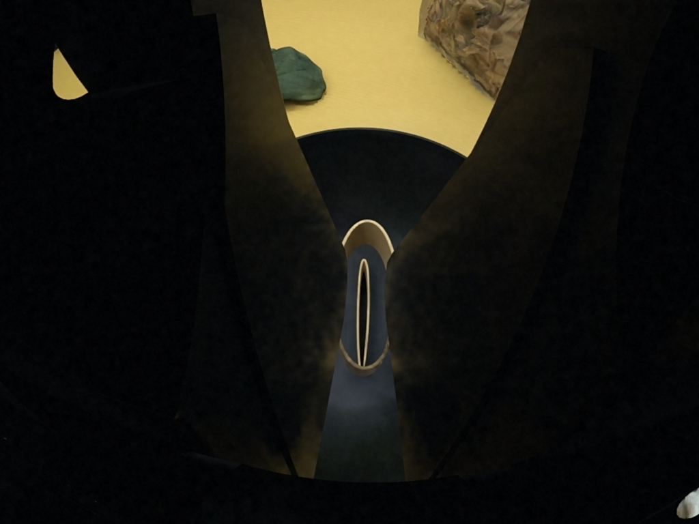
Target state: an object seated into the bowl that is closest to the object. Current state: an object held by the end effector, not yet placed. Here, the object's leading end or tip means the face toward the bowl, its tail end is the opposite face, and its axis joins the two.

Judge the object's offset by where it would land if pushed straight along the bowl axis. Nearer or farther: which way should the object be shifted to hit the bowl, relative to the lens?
Farther

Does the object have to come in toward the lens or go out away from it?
out

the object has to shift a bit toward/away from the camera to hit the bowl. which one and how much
away, 7 mm

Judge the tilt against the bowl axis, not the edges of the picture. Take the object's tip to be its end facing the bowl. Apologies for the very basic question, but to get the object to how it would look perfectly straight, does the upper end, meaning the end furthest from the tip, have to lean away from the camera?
No

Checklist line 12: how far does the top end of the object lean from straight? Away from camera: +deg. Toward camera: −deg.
6°

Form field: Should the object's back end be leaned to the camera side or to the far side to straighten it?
The back end should be leaned 6° to the camera side.
